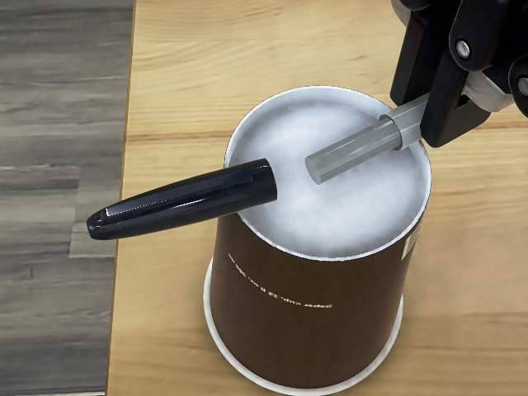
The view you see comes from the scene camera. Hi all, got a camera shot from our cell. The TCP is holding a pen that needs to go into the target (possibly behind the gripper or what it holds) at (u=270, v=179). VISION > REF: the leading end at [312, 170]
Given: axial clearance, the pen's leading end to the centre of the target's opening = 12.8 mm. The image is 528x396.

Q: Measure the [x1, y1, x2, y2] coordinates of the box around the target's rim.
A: [265, 161, 276, 197]

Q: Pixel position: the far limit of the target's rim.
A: [267, 180]

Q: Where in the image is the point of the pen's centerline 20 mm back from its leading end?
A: [371, 141]

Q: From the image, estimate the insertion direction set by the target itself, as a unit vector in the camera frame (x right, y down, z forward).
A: [-0.95, 0.27, -0.16]

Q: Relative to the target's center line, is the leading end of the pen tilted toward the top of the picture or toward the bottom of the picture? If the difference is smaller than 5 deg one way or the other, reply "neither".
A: down

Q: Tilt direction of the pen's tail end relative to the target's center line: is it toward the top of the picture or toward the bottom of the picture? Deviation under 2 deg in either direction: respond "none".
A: up

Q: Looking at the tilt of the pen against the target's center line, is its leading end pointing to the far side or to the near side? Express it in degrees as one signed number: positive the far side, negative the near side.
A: -3

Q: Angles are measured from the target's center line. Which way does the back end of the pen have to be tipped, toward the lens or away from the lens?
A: Toward the lens
